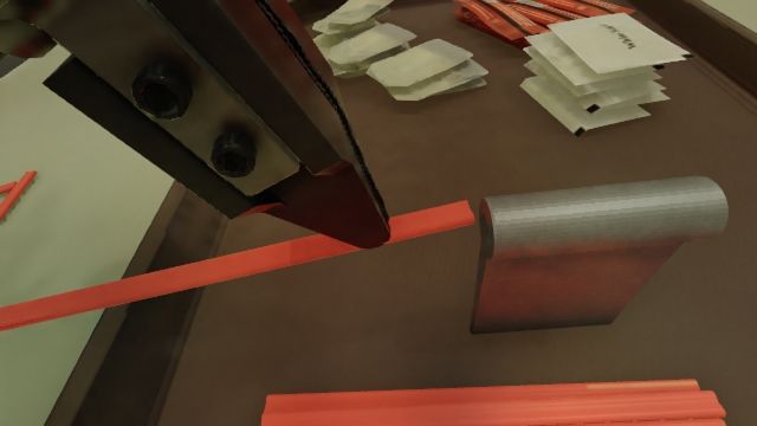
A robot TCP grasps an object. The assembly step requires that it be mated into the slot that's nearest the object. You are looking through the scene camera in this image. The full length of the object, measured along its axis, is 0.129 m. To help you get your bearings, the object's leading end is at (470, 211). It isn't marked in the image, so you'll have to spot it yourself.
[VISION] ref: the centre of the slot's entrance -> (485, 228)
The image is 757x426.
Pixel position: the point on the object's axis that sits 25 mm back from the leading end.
(365, 235)

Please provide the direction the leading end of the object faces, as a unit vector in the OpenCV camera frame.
[0.97, -0.22, -0.02]

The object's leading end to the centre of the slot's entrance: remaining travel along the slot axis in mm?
3.0 mm

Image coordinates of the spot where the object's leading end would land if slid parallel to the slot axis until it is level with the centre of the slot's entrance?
(483, 210)

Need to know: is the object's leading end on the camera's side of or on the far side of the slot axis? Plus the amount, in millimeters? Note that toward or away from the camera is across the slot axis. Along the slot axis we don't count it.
0.7 mm to the far side

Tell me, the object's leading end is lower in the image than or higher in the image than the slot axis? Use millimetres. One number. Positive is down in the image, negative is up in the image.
-4.3

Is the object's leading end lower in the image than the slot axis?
no

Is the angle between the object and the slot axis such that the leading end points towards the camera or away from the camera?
away
